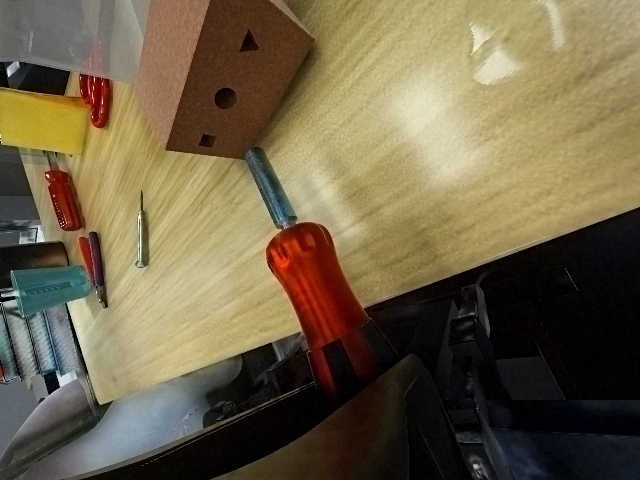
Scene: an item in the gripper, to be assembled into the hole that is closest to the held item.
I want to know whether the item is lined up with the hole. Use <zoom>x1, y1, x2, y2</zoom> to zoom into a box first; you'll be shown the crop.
<zoom>140, 10, 340, 210</zoom>
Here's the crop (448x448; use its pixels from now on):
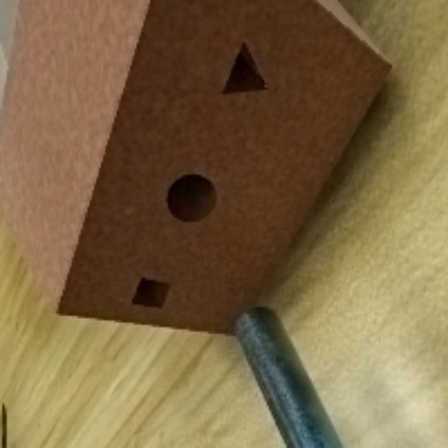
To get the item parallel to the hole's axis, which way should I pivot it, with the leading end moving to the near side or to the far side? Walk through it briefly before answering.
If it were straight, the item would be seen about 53° from end-on
It's seen about 48° from end-on
Its tail end leans 53 - 48 = 5° to the near side, so its leading end points to the far side
Answer: near side
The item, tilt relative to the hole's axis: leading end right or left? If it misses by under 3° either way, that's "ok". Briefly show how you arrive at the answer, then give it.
Leading end at [256, 324]
30 mm back along its center line: [309, 434]
If it were straight, that would be at [326, 432]
The difference has a component of 15.2 px left
At about 4.96 px/mm, that's 15.2 / 4.96 = 3.1 mm
Its tail end leans asin(3.1 / 30) = 6° that way, so its leading end points right
Answer: right
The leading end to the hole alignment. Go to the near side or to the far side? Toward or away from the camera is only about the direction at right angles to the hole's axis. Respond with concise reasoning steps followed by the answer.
Leading end at [256, 324], hole at [192, 199]
Gap along the axis ≈ 33.9 mm
Pushed straight in, it lands at [187, 215]
Its miss has a component of 11.1 px to the far side
Scale that way ≈ 4.03 px/mm
Offset = 11.1 / 4.03 = 2.8 mm
Answer: near side
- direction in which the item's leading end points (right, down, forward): [-0.43, -0.85, 0.30]
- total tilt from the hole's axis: 8°
